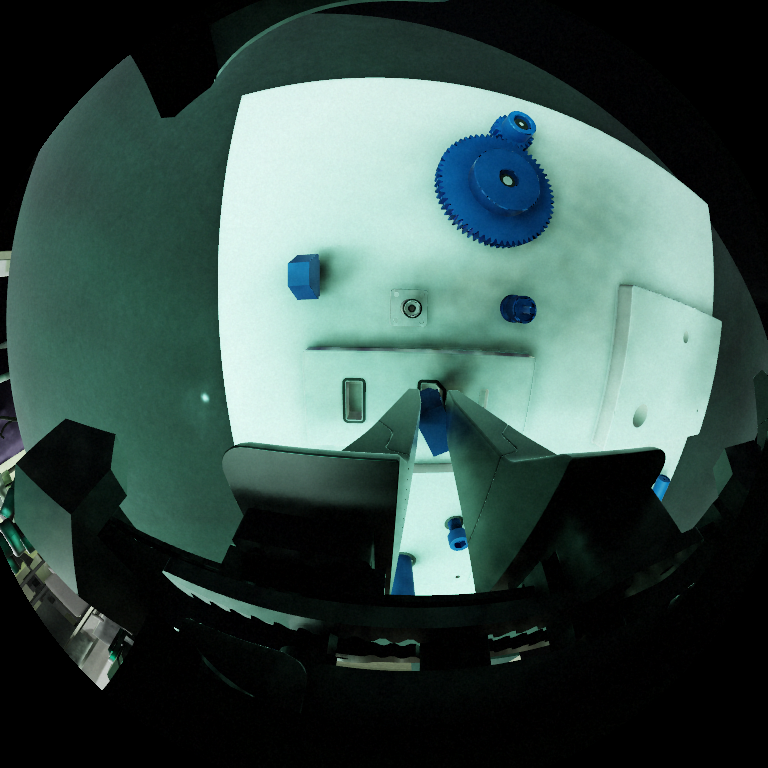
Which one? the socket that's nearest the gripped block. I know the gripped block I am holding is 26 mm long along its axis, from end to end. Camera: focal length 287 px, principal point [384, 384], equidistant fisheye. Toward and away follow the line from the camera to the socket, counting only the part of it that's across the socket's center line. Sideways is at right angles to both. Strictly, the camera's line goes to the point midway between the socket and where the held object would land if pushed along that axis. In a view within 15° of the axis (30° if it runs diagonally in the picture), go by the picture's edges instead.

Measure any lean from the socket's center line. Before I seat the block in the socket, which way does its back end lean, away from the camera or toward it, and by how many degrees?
Away from the camera, by 3 degrees.

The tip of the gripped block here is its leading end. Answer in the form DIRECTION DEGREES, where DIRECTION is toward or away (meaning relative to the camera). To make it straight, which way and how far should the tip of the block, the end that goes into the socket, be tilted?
away 3

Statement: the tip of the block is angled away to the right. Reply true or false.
true

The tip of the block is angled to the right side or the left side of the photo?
It is angled to the right side.

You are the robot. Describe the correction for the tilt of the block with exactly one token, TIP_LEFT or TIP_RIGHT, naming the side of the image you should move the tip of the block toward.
TIP_LEFT
